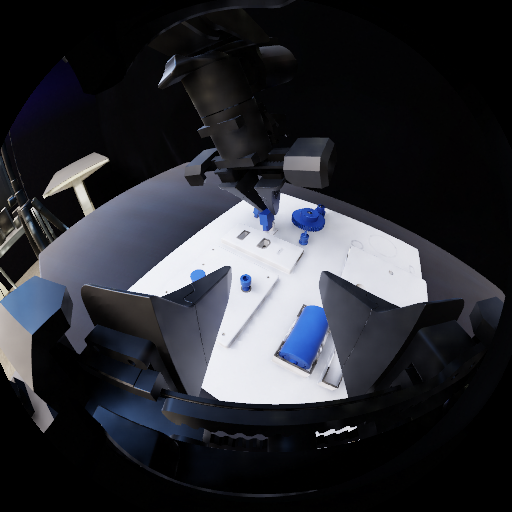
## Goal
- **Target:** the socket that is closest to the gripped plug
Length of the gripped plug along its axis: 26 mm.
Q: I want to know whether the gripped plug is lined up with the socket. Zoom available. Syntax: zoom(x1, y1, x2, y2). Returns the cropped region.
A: zoom(230, 200, 330, 300)
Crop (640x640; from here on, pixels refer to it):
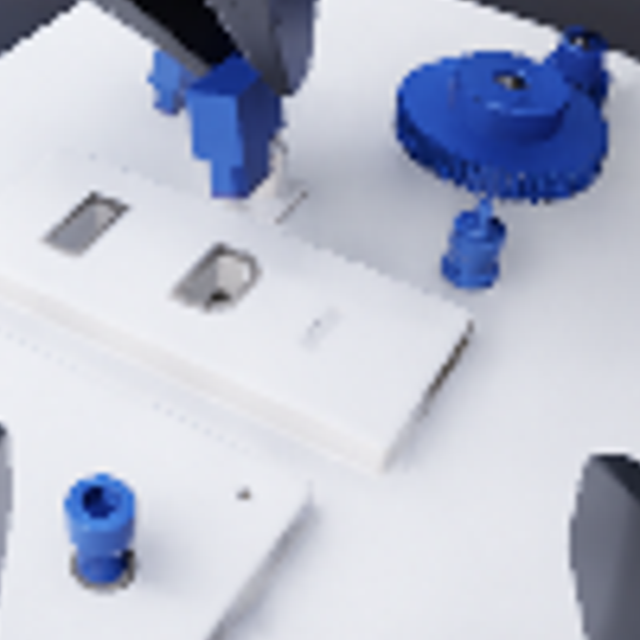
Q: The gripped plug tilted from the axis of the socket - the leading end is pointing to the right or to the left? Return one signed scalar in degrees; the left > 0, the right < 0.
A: -10
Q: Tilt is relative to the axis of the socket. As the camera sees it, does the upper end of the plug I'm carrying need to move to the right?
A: Yes
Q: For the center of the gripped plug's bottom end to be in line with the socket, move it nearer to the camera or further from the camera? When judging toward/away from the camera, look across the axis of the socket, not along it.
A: Nearer
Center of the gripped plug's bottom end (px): [245, 183]
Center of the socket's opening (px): [219, 279]
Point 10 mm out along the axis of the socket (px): [222, 246]
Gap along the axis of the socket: 22.4 mm
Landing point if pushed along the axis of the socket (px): [238, 260]
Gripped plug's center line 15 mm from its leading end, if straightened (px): [250, 127]
